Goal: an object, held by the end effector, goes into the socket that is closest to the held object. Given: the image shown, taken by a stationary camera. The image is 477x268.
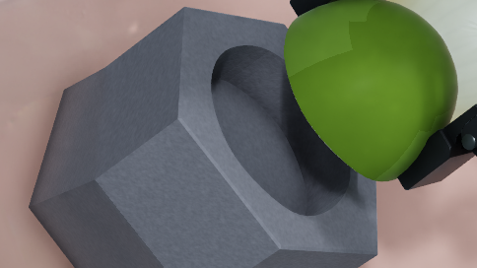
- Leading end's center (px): [354, 96]
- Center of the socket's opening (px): [283, 130]
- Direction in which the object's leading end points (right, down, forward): [-0.69, 0.50, 0.52]
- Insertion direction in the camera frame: [-0.70, 0.50, 0.50]
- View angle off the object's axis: 60°
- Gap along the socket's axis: 24.3 mm
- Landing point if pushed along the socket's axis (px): [292, 140]
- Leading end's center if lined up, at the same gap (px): [345, 86]

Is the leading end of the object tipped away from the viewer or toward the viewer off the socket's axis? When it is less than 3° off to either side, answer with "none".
none

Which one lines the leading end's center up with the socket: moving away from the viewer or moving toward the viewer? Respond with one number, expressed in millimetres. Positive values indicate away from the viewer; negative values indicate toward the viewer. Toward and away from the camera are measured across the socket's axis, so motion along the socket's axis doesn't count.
-0.7
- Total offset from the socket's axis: 3.9 mm
